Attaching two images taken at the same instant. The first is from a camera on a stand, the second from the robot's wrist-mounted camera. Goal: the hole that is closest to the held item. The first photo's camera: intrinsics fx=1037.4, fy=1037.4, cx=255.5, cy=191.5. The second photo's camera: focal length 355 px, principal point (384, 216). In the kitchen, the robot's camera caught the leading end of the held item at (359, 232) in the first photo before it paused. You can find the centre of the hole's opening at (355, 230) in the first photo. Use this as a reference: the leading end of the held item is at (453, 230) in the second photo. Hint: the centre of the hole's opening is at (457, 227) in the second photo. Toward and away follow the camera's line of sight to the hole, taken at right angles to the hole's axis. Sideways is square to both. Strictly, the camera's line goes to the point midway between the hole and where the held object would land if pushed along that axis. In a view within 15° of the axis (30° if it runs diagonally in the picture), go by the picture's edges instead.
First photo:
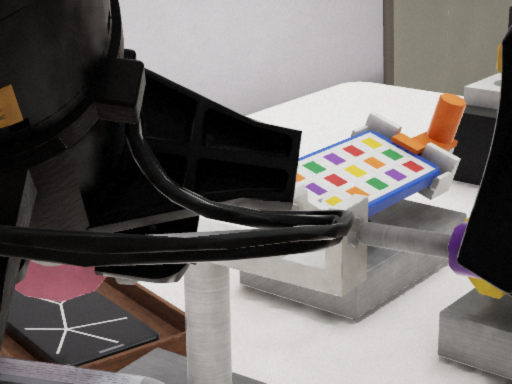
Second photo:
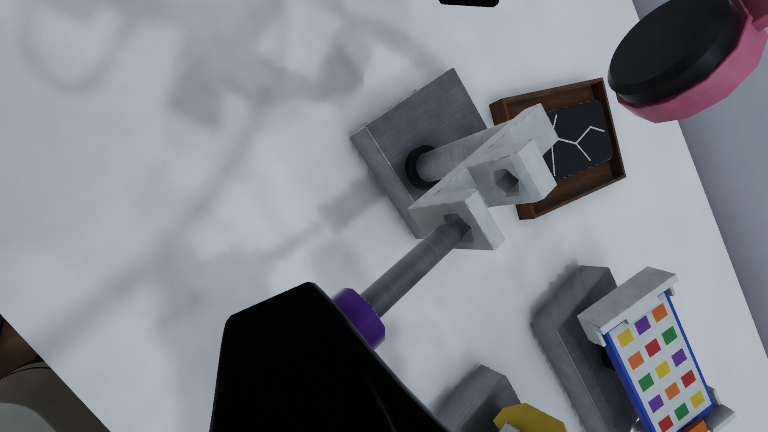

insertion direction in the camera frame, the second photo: [0.71, -0.59, 0.39]
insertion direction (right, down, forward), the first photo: [-0.82, -0.17, 0.54]
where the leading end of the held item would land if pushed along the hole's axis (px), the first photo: (355, 231)
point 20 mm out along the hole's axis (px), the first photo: (407, 242)

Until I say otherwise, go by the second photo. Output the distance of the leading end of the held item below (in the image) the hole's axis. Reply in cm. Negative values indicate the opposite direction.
-0.03

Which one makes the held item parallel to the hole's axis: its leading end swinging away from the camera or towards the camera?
towards

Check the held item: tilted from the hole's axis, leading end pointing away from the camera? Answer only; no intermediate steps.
yes
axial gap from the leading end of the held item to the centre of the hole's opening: 0.19 cm
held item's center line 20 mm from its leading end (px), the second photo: (410, 269)
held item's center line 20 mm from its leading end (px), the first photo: (410, 240)
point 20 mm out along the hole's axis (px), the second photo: (414, 268)
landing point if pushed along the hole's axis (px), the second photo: (457, 226)
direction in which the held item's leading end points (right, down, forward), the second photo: [0.70, -0.53, 0.48]

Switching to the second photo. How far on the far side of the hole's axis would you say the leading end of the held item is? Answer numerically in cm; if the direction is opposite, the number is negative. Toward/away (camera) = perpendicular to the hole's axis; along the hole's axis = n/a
+0.01

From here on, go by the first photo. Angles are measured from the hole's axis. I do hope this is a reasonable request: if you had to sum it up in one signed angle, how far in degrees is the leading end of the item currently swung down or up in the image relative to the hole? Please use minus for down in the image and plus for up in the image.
-3°

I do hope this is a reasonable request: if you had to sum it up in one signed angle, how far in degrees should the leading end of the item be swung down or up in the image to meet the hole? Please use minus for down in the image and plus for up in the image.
+3°

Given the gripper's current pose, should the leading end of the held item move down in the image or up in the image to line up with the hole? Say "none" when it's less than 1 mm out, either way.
none
